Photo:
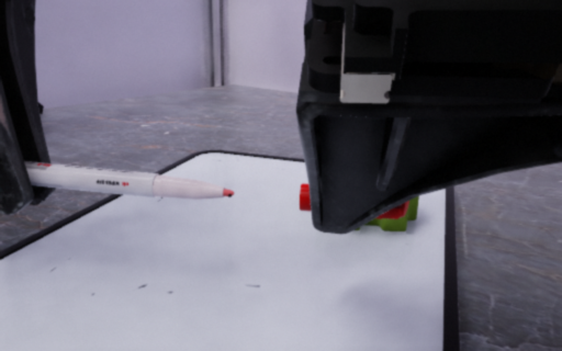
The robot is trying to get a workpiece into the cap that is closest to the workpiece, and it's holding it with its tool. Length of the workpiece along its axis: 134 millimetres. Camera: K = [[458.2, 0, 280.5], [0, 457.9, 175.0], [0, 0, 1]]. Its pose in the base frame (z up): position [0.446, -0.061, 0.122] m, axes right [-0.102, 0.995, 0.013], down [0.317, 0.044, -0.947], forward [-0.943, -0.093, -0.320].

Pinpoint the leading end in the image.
[234, 193]
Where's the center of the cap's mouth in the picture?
[300, 197]
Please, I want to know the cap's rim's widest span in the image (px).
23 px
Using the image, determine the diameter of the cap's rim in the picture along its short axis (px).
2 px
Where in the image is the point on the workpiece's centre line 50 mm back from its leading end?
[117, 182]
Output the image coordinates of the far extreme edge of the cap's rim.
[302, 197]
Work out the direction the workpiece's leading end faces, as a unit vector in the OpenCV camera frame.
[0.99, 0.09, -0.11]
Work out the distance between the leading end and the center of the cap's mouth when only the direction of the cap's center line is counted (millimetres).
28 mm
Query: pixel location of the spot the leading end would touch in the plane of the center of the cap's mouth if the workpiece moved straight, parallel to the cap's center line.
[302, 197]
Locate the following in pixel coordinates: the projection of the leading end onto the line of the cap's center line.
[231, 193]
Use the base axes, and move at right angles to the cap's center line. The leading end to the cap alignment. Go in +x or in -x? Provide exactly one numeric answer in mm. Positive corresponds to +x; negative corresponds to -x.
+5
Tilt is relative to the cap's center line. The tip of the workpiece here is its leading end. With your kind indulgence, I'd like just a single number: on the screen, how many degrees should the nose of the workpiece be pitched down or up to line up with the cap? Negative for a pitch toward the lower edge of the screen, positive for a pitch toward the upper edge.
+3°
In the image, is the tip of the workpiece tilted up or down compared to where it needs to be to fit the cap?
down
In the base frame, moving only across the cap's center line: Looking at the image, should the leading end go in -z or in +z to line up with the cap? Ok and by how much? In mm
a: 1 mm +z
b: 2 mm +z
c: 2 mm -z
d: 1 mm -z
b
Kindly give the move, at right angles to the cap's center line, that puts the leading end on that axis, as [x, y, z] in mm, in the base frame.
[4.6, -0.2, 1.8]
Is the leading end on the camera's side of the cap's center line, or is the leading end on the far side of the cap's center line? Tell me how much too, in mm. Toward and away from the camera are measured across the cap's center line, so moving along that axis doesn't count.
Unclear from this view: somewhere between 0 mm and 19 mm to the far side. I'd look again from closer, or from another side.
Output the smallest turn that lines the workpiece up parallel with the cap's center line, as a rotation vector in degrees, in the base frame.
[3, 0, -1]
